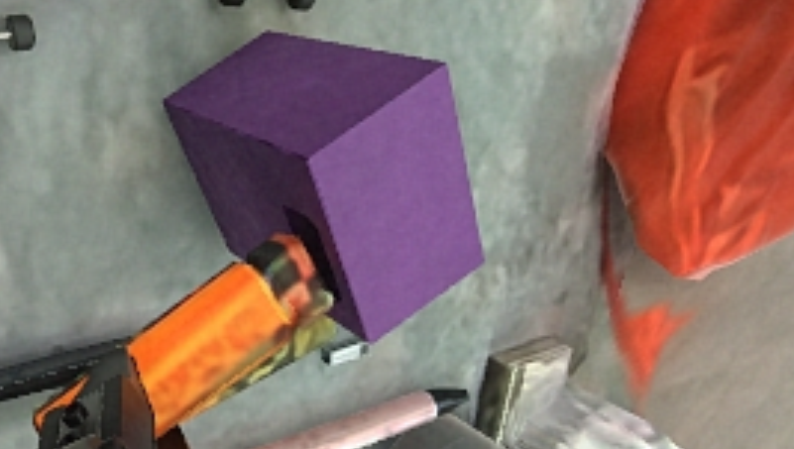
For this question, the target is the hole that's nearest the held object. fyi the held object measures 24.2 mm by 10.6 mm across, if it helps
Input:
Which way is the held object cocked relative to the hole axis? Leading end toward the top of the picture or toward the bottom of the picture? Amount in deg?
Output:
1.3° up
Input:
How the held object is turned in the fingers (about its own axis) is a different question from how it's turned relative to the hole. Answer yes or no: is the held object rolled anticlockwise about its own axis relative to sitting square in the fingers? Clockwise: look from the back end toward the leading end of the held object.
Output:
yes
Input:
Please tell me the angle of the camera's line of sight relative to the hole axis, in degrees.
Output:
69.9
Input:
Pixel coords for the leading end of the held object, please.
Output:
[310, 266]
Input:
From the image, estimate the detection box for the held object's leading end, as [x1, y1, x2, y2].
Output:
[283, 230, 335, 301]
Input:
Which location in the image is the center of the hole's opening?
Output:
[313, 256]
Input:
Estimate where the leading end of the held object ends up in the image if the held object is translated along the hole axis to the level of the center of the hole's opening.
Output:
[318, 261]
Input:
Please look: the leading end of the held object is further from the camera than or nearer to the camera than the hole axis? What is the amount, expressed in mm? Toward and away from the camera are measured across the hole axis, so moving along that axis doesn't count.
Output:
0.7 mm nearer
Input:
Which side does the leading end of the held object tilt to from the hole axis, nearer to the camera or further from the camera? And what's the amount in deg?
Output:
2.4° nearer
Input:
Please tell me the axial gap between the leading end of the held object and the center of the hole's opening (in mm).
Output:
2.5
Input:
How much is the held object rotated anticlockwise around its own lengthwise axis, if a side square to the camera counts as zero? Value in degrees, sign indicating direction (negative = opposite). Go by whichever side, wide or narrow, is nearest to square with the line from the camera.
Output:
-20.4
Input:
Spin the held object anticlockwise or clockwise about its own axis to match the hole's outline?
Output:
clockwise
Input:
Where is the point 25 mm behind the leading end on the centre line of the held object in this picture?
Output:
[234, 323]
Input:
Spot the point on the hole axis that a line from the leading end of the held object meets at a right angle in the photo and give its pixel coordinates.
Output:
[305, 261]
